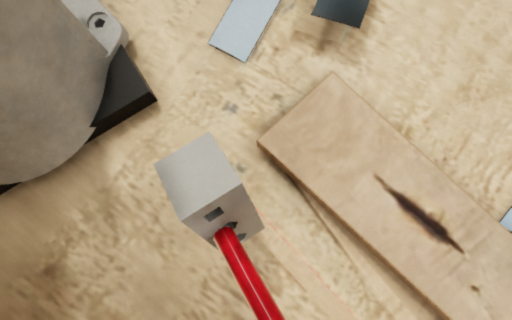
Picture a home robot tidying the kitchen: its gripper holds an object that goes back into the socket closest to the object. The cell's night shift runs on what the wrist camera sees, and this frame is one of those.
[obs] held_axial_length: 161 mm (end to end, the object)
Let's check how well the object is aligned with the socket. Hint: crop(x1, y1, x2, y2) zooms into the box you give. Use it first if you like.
crop(170, 180, 280, 290)
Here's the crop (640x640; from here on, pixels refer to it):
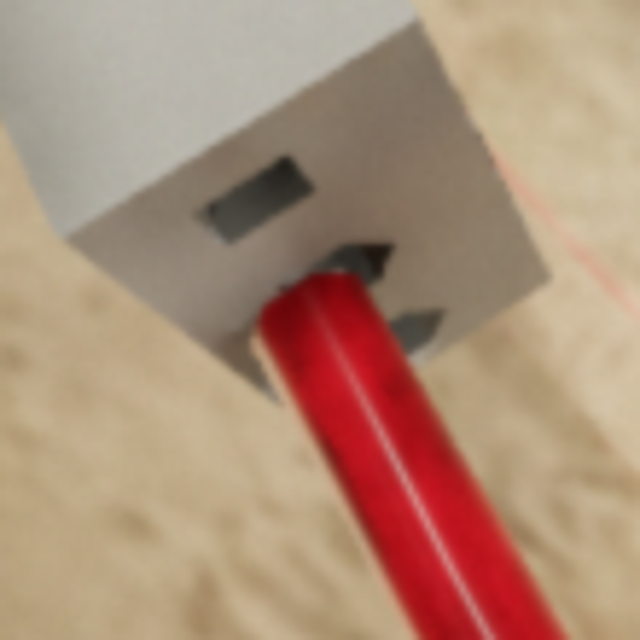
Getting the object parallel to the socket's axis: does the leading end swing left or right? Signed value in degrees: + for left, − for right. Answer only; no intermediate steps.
0
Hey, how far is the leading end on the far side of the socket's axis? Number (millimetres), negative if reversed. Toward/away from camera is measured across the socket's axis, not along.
-1.6
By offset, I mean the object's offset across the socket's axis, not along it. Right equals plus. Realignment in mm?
2.7 mm
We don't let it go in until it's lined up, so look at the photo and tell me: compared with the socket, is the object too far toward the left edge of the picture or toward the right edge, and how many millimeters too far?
Toward the left edge, 2.7 mm
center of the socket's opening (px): (331, 283)
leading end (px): (299, 298)
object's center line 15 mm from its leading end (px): (391, 466)
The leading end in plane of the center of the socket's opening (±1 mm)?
yes
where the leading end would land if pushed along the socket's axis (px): (297, 294)
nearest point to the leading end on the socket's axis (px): (333, 287)
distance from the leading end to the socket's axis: 3.2 mm
